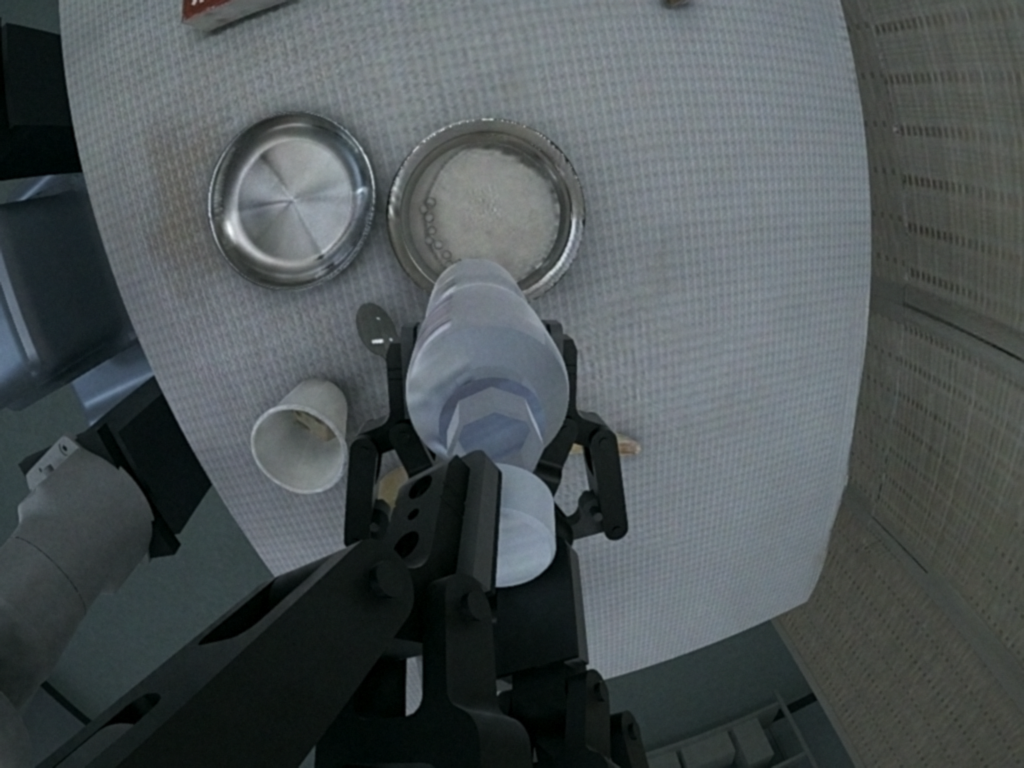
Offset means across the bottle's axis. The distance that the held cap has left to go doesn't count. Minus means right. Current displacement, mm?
2 mm
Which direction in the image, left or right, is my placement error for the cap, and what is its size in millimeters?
Left, 2 mm
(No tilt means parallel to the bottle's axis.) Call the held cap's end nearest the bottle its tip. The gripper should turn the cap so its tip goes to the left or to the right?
So the tip goes to the left.
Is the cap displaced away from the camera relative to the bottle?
Yes
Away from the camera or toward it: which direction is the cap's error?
Away from the camera.
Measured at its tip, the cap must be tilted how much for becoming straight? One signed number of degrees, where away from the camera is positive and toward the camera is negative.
+7°
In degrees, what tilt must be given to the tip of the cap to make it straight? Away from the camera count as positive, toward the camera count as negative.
+7°
